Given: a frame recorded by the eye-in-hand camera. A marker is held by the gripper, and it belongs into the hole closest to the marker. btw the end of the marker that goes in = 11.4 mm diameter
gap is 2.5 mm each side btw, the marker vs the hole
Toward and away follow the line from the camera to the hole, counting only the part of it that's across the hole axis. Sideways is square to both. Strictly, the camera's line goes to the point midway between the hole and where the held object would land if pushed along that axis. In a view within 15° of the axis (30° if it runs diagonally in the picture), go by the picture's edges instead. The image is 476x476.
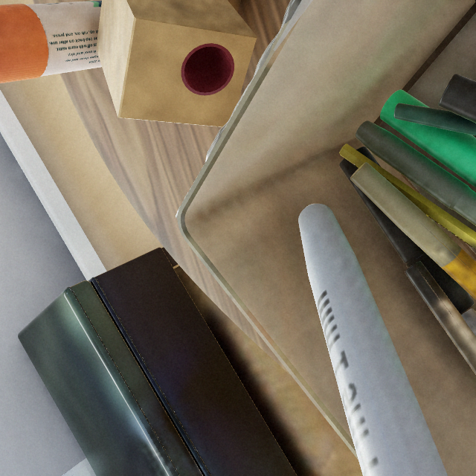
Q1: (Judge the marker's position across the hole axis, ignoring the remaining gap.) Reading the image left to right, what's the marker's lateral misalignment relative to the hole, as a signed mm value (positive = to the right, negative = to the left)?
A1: +4.2 mm

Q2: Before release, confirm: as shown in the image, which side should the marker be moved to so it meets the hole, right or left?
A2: Left

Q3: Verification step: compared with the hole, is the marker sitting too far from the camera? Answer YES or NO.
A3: YES

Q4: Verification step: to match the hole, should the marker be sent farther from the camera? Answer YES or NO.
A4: NO

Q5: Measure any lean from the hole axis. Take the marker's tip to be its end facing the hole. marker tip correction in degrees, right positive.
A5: -8.1

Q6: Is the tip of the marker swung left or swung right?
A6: It's swung right.

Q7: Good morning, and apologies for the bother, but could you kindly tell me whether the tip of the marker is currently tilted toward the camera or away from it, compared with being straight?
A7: Away

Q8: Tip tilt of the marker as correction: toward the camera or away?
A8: As correction, the tip should be tilted 11.5° toward the camera.
